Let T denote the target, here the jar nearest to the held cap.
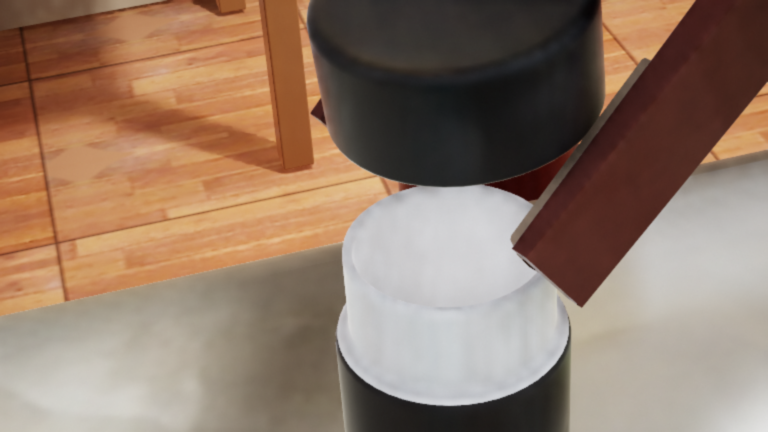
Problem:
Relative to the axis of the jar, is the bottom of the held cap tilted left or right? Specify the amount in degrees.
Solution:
4° right
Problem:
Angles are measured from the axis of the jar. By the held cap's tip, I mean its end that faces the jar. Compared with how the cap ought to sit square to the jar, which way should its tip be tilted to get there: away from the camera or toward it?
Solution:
Toward it
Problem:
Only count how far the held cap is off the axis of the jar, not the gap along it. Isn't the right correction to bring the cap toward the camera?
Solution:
No
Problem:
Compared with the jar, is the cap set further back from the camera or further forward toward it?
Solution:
Further forward
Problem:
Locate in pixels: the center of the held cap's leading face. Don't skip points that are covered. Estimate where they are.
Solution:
(464, 99)
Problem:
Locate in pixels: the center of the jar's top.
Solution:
(449, 242)
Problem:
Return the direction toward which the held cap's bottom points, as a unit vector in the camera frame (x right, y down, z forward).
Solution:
[0.14, 0.76, 0.63]
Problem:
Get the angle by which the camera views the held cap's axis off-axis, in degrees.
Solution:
55
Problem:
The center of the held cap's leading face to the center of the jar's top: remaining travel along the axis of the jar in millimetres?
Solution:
34 mm
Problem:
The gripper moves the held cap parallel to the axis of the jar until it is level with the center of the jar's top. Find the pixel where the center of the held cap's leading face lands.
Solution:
(469, 251)
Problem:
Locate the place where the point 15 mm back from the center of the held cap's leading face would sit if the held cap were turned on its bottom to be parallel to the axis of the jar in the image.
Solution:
(461, 26)
